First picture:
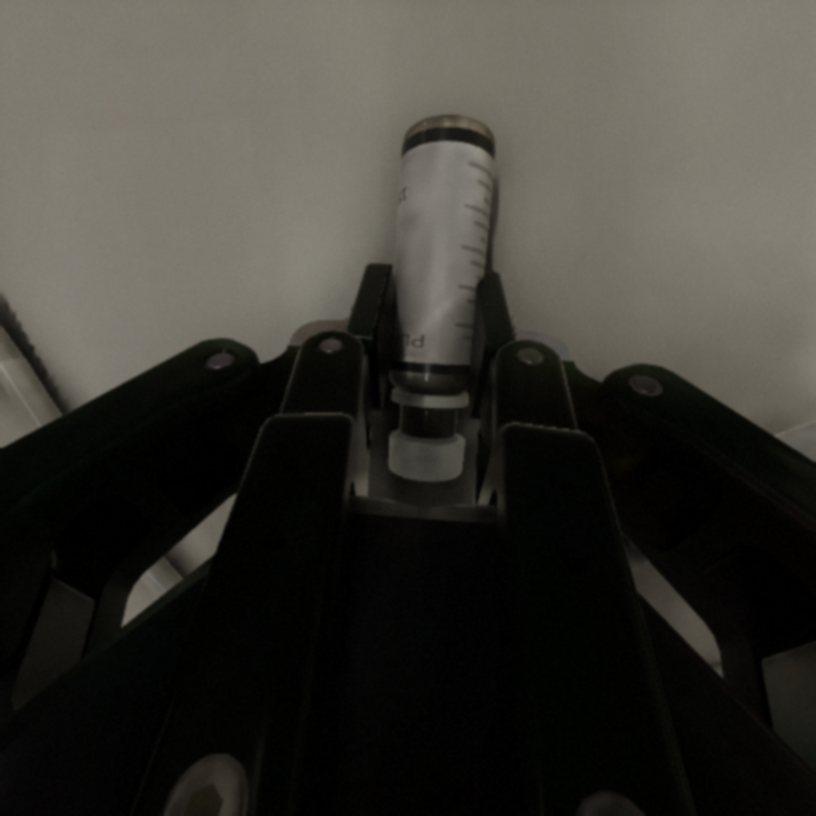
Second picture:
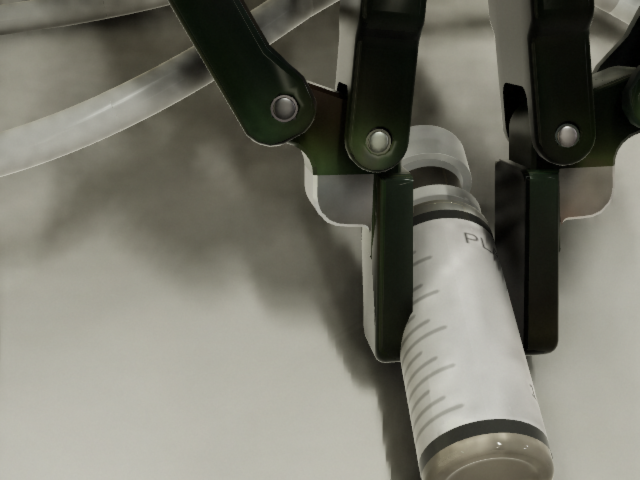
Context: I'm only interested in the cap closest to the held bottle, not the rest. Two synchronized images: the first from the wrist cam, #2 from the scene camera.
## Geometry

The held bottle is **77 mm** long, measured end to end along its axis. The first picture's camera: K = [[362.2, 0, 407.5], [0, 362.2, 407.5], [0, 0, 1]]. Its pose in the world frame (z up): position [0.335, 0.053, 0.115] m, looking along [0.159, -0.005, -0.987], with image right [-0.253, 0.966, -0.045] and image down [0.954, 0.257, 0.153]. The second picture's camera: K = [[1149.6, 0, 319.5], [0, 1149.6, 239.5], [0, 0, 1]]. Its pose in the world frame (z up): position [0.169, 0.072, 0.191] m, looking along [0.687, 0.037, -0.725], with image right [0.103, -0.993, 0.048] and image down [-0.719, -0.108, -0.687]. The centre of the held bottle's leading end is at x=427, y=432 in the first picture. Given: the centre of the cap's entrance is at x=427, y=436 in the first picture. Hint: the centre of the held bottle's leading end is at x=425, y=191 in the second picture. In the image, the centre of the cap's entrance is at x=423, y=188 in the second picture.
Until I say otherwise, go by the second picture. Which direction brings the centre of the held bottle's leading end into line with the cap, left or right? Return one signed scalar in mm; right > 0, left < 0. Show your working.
Leading end at x=425, y=191, cap at x=423, y=188
Gap along the axis ≈ 1.1 mm
Pushed straight in, it lands at x=424, y=188
Its miss has a component of 0.5 px right
Scale that way ≈ 4.45 px/mm
Offset = 0.5 / 4.45 = 0.1 mm
Answer: -0.1

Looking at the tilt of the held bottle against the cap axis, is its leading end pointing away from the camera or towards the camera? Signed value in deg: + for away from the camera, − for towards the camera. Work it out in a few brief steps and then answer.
Leading end at x=425, y=191
50 mm back along its center line: x=464, y=368
If it were straight, that would be at x=463, y=369
The difference has a component of 1.0 px towards the camera
At about 3.03 px/mm, that's 1.0 / 3.03 = 0.3 mm
Its tail end leans asin(0.3 / 50) = 0° that way
Answer: 0
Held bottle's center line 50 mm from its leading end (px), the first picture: x=440, y=250
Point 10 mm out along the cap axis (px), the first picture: x=429, y=402
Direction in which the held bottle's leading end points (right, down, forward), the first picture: [-0.06, 0.98, 0.17]
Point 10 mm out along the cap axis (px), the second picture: x=430, y=219
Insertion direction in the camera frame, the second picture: [-0.09, -0.72, 0.69]
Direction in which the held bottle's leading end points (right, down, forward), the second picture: [-0.09, -0.72, 0.69]
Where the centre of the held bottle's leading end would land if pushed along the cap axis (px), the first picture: x=426, y=436

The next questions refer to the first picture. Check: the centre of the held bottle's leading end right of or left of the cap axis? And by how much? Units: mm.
Left, 0.1 mm
